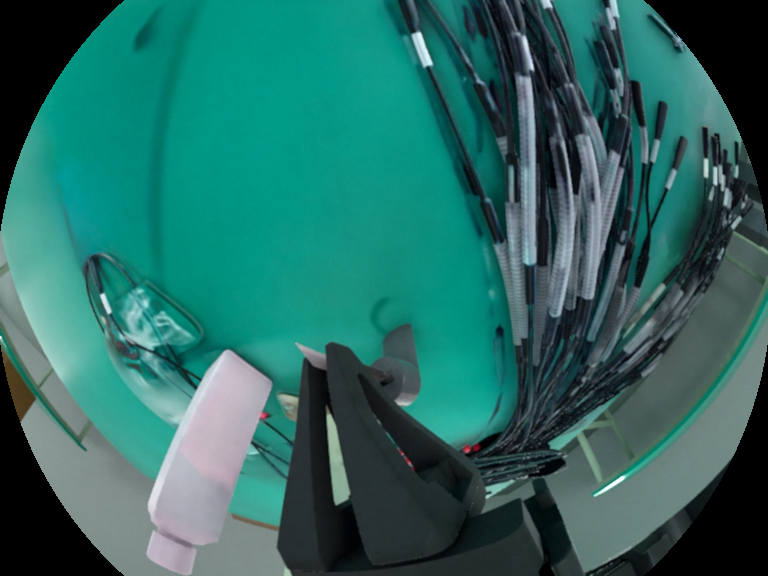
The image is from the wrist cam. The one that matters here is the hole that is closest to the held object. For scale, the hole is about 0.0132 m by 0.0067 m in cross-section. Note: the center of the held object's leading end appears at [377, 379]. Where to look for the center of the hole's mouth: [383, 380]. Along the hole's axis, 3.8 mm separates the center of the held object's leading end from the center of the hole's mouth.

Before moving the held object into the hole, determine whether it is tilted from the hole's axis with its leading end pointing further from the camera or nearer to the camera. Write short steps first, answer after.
If it were straight, the held object would be seen about 41° from end-on
It's seen about 30° from end-on
Its tail end leans 41 - 30 = 11° nearer to the camera, so its leading end points further from the camera
Final answer: further

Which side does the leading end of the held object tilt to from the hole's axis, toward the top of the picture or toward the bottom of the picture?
down
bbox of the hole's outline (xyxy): [372, 369, 394, 391]
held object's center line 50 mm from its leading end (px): [314, 358]
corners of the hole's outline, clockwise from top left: [372, 380], [390, 369], [394, 380], [375, 391]
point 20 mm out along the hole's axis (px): [356, 374]
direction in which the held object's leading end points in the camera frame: [0.46, 0.44, 0.78]
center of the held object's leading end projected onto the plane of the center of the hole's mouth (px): [382, 380]
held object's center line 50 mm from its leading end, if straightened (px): [297, 359]
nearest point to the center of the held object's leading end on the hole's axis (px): [378, 379]
